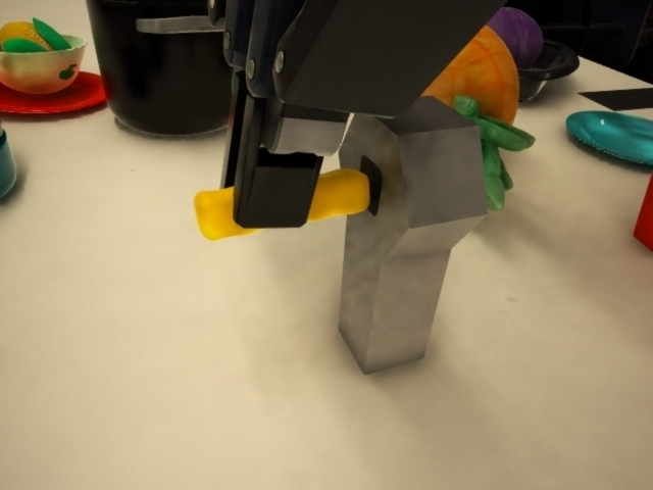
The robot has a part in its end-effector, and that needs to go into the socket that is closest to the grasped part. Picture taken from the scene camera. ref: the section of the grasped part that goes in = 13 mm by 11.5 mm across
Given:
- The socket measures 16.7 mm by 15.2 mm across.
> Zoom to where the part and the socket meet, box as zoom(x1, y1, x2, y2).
zoom(290, 120, 410, 240)
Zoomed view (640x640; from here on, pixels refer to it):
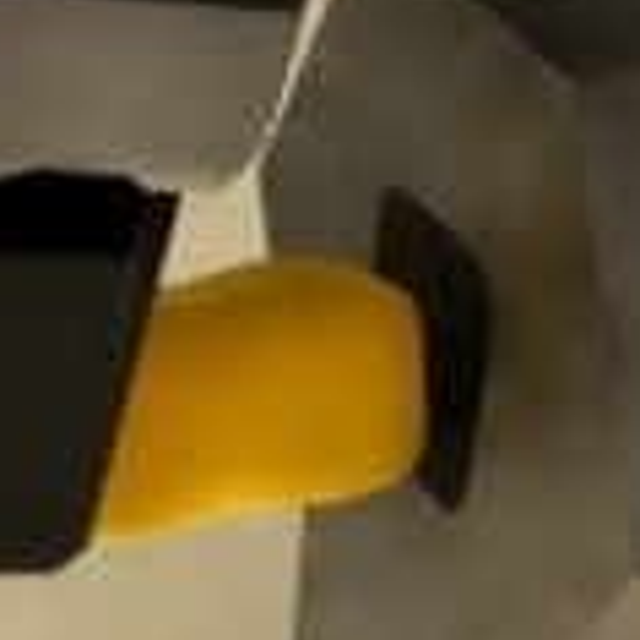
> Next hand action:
Turn the part 17° clockwise, as seen from its rear end. Then guide it straight in.
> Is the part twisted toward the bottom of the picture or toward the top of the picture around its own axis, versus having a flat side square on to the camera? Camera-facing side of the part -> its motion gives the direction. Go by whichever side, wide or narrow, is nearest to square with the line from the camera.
Down
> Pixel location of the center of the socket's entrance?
(423, 349)
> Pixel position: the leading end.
(400, 363)
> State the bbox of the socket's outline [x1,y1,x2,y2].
[357, 164, 498, 535]
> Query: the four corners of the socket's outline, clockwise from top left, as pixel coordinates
(382, 164), (498, 279), (465, 535), (357, 410)
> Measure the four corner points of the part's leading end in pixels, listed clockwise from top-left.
(358, 258), (434, 287), (443, 471), (369, 433)
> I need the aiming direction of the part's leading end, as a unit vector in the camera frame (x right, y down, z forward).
[0.93, -0.20, 0.32]
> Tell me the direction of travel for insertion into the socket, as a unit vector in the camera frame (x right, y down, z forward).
[0.93, -0.18, 0.33]
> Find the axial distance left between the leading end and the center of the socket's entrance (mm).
2 mm
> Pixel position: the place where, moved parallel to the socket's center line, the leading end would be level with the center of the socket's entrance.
(425, 359)
